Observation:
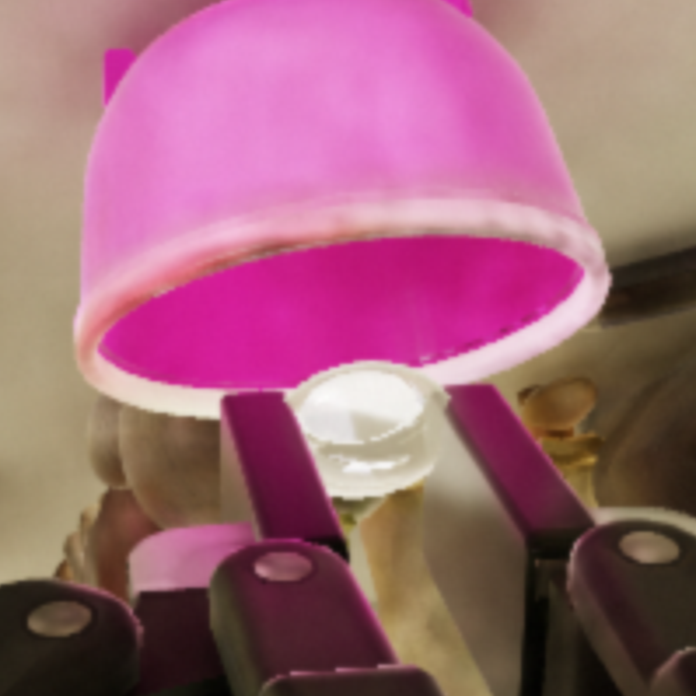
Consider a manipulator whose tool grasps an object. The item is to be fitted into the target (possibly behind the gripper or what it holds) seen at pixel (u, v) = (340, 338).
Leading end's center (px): [358, 407]
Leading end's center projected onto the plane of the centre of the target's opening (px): [346, 337]
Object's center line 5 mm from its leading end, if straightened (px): [365, 452]
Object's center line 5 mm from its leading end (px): [365, 445]
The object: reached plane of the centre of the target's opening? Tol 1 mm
No
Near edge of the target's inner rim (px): [325, 247]
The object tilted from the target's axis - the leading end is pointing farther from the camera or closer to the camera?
Farther
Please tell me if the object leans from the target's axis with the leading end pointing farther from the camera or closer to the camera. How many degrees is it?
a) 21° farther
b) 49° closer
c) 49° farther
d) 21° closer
a
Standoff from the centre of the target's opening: 8.1 mm
